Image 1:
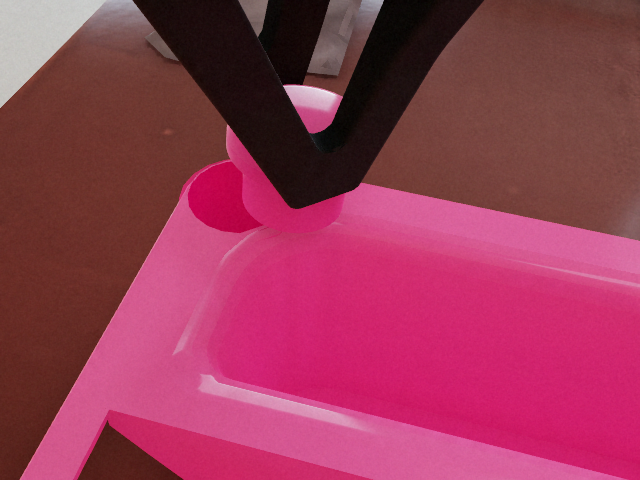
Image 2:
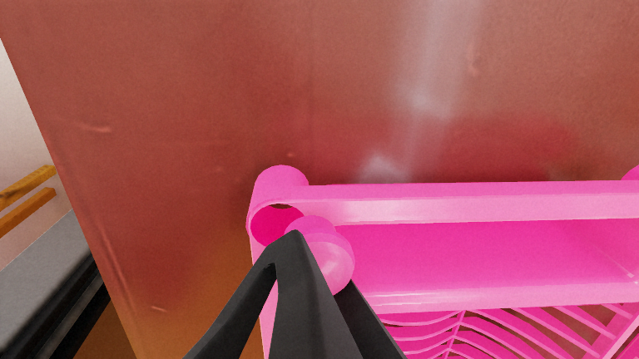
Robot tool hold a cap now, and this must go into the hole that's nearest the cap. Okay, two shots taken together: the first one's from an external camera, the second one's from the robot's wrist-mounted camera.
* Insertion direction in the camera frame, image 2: [-0.07, -0.48, 0.87]

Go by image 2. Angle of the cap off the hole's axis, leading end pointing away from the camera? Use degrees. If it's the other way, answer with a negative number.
3.1
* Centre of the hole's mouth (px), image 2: [279, 227]
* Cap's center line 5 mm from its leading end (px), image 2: [311, 245]
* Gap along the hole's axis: 4.7 mm
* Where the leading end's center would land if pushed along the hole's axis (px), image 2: [309, 230]
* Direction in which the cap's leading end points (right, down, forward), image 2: [-0.13, -0.43, 0.89]

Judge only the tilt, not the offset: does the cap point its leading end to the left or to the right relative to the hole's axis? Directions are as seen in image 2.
Left

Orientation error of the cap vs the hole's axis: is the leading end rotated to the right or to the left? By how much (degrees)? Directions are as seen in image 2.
Left, 2.9°
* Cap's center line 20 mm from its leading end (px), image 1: [302, 122]
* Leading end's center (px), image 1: [293, 197]

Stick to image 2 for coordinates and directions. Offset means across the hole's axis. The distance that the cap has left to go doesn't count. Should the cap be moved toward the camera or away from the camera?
toward the camera

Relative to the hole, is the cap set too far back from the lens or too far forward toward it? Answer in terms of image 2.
Too far back from the lens, 2.0 mm.
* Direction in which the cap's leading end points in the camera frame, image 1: [-0.12, 0.71, 0.69]
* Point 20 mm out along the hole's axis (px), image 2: [276, 262]
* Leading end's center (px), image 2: [310, 237]
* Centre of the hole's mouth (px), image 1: [241, 195]
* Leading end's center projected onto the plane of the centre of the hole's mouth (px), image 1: [292, 213]
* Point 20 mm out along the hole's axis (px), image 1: [238, 124]
